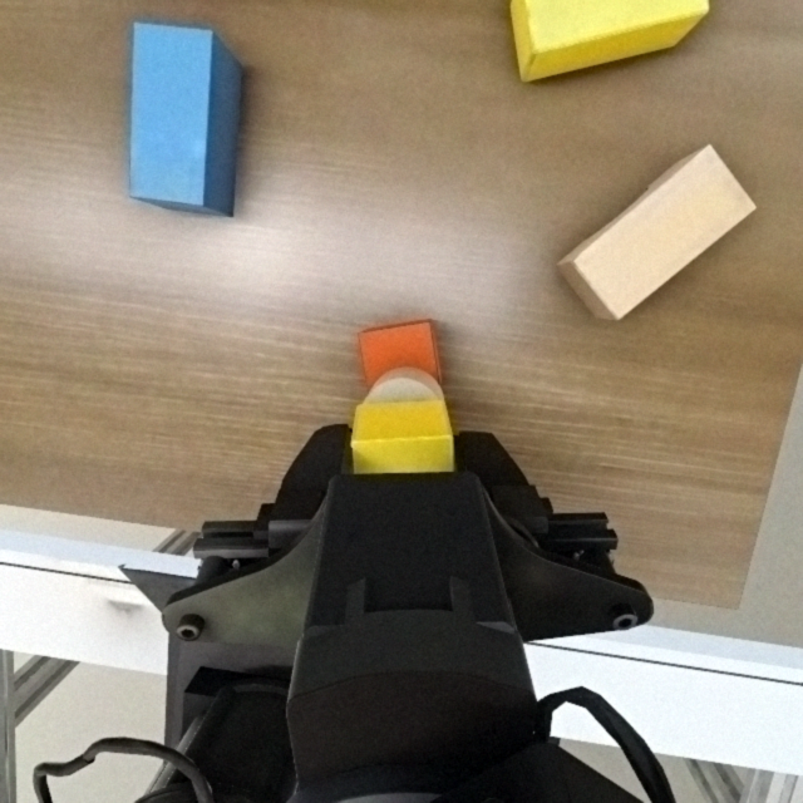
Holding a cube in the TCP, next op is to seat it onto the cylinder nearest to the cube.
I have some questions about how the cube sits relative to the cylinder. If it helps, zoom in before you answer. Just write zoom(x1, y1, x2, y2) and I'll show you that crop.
zoom(310, 340, 490, 520)
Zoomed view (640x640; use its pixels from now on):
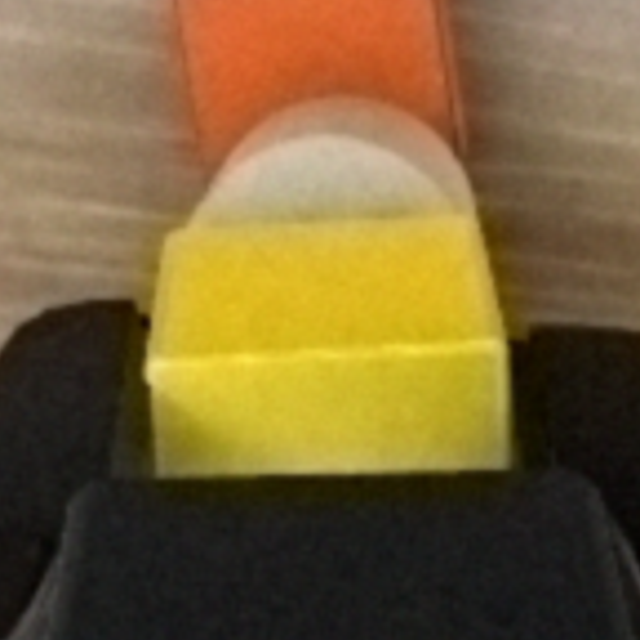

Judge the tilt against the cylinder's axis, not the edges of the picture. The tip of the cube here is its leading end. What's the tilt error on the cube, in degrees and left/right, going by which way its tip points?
4° left

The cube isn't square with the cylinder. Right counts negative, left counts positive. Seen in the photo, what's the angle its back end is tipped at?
-4°

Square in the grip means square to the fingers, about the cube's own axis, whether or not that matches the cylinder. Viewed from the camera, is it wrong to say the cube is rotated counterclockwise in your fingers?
No

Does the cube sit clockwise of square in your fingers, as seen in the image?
No

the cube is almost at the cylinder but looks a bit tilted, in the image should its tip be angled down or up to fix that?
its tip should be angled down.

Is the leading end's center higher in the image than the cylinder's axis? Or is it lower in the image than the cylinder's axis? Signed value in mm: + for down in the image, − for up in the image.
6.3

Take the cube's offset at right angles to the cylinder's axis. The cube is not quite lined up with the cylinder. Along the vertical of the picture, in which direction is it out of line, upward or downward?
Downward
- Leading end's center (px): (329, 362)
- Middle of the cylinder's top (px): (325, 288)
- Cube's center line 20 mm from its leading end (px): (332, 460)
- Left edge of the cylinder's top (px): (173, 286)
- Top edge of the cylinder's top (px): (325, 134)
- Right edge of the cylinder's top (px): (480, 290)
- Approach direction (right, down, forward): [0.07, -0.19, 0.98]
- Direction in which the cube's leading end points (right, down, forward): [-0.01, -0.35, 0.94]
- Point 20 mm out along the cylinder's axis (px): (310, 339)

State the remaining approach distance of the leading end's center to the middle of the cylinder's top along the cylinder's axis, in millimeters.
Can't tell exactly when looking along the axis: probably 0 to 19 mm. A look from the side would settle it.
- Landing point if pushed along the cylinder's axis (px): (331, 351)
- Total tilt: 11 degrees
